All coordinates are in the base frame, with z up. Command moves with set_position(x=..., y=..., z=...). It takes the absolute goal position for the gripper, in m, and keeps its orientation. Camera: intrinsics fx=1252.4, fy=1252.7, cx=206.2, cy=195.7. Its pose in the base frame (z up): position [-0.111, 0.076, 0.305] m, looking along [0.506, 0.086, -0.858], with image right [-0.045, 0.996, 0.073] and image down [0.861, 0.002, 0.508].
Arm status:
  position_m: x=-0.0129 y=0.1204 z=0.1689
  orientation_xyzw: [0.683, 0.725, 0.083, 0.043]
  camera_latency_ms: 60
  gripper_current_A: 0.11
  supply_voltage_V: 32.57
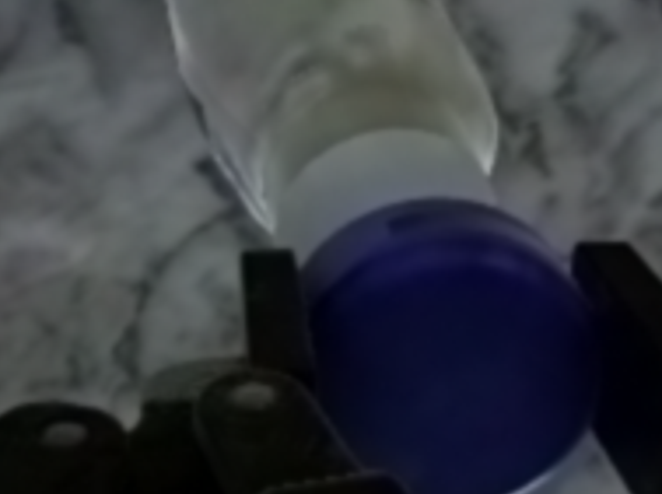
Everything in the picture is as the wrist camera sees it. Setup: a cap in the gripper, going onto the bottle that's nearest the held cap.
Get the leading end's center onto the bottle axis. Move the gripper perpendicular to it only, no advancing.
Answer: set_position(x=-0.0077, y=0.1224, z=0.1689)
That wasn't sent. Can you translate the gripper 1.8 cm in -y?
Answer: set_position(x=-0.0129, y=0.1024, z=0.1689)
